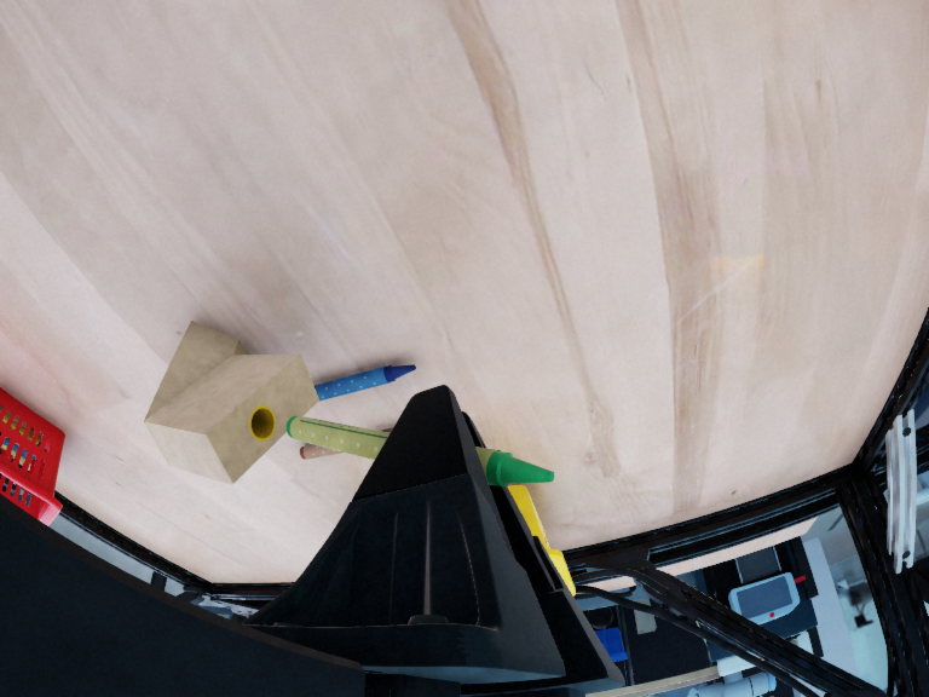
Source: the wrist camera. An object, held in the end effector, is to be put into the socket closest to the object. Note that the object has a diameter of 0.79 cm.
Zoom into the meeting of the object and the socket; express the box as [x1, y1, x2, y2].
[240, 360, 400, 520]
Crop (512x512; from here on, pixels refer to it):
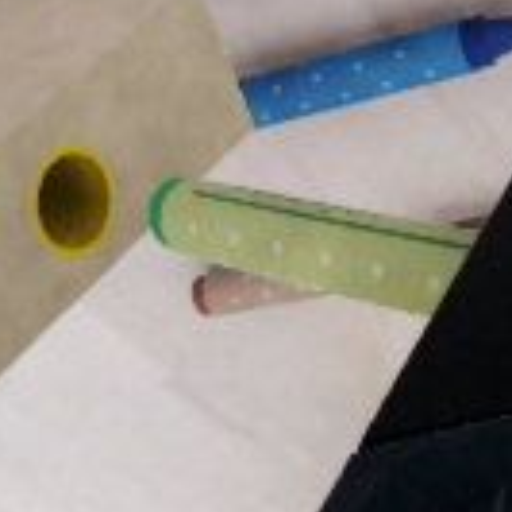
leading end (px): x=177, y=213
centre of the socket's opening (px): x=74, y=201
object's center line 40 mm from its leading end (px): x=436, y=271
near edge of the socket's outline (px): x=37, y=196
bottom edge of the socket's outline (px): x=69, y=250
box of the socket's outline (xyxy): [37, 152, 109, 250]
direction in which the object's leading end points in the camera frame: [-0.80, 0.00, 0.60]
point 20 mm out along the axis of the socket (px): x=200, y=217
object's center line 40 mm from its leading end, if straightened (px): x=497, y=246
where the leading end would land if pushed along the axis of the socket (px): x=74, y=200
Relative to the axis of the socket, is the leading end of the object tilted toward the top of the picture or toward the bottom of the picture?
up
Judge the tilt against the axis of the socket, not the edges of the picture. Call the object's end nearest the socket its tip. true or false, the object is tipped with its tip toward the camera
false
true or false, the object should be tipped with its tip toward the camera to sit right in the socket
true
